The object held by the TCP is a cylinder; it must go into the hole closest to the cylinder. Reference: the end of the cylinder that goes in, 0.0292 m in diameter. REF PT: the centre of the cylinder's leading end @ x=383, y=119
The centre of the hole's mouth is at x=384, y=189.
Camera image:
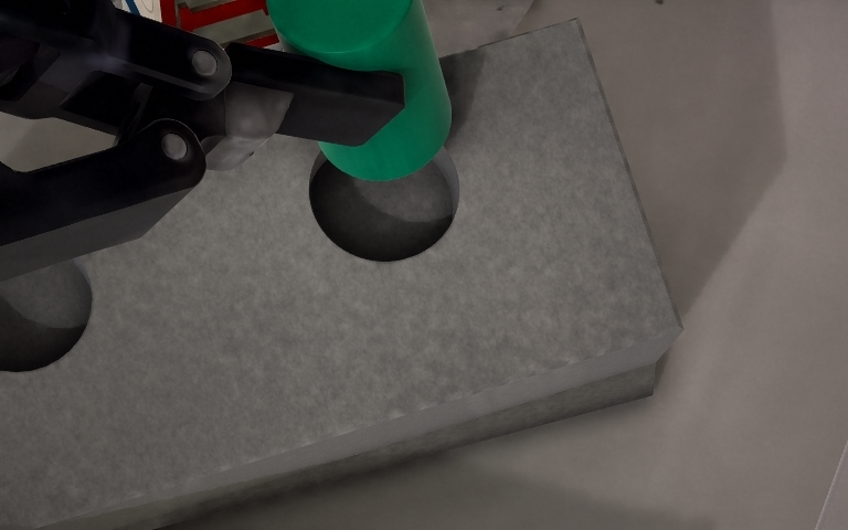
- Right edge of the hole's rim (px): x=459, y=190
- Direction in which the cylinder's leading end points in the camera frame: [0.14, 0.37, 0.92]
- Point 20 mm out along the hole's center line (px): x=389, y=168
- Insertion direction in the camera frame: [-0.07, 0.19, 0.98]

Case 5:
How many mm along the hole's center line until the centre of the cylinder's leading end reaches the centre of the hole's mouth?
Can't tell exactly when looking along the axis: probably 0 to 60 mm. A side view would help.
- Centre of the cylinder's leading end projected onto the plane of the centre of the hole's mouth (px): x=381, y=128
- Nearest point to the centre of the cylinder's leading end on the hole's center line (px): x=386, y=181

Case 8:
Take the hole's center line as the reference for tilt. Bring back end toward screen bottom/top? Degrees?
Toward screen bottom, 11°

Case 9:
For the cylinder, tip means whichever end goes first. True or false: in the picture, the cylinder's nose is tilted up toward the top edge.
False

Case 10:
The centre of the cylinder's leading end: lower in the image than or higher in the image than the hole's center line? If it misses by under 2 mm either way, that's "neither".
Higher

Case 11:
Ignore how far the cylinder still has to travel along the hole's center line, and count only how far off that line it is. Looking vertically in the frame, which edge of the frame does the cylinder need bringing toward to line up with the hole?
The bottom edge

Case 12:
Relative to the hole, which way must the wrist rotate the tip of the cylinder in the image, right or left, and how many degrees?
Left, 12 degrees

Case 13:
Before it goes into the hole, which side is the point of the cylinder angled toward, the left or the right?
It's angled toward the right.
